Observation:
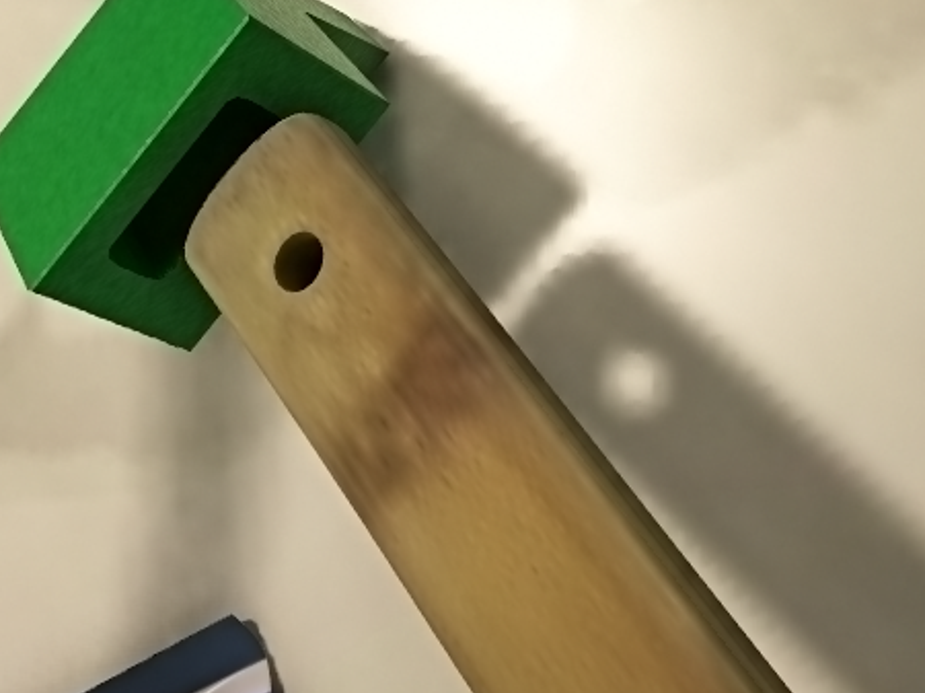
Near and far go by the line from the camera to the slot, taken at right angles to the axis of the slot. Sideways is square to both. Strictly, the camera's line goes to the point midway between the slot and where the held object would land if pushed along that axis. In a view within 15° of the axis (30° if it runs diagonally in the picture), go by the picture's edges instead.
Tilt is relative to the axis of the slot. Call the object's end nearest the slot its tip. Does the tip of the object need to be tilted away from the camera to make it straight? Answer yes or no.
yes
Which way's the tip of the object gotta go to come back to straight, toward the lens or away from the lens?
Away
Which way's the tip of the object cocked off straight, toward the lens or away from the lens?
Toward
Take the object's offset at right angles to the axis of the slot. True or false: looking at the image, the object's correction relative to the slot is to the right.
False
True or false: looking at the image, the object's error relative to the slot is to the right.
True
